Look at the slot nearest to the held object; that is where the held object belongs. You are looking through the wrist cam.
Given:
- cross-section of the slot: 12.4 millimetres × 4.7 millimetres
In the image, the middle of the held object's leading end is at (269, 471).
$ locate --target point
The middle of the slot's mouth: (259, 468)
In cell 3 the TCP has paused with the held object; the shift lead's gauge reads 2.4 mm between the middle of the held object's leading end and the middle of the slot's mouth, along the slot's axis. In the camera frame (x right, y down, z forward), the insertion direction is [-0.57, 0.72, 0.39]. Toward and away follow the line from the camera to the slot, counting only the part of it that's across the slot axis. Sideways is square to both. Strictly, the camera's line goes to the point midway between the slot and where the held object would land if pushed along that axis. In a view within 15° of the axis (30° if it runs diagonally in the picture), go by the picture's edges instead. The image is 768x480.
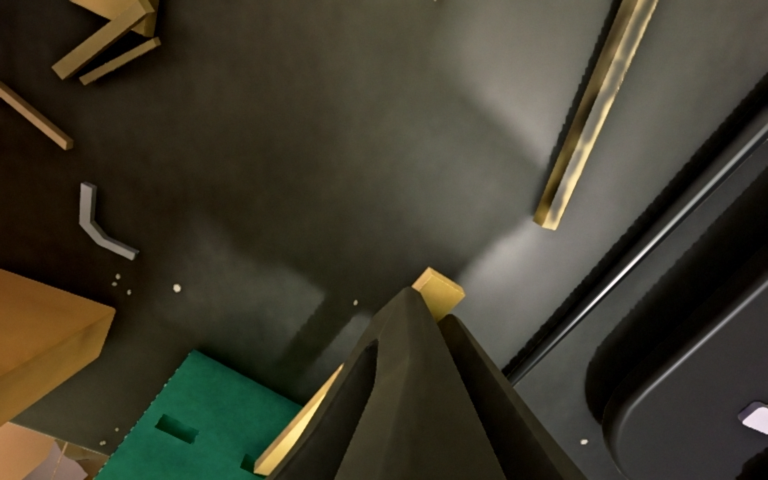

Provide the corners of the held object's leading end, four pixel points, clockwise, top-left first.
(254, 463), (284, 469), (284, 479), (252, 473)

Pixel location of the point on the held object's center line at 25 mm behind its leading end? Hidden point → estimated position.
(310, 428)

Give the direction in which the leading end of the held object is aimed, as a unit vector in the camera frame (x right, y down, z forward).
[-0.59, 0.72, 0.37]

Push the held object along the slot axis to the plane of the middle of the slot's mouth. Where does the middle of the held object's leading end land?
(265, 475)

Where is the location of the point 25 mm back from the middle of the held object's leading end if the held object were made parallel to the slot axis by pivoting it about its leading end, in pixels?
(308, 429)

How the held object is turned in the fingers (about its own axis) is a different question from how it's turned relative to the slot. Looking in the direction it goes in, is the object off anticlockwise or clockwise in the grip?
anticlockwise

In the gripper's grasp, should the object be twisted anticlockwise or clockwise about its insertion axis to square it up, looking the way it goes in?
Clockwise

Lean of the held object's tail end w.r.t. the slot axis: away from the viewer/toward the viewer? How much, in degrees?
1 degree away

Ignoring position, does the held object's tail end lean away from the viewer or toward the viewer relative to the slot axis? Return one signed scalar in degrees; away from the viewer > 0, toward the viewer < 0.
1

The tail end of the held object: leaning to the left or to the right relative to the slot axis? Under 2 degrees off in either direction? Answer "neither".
neither

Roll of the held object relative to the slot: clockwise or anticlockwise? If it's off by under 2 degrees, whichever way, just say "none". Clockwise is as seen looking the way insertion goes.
anticlockwise

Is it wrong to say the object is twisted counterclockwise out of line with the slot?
No

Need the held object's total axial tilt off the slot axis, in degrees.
1
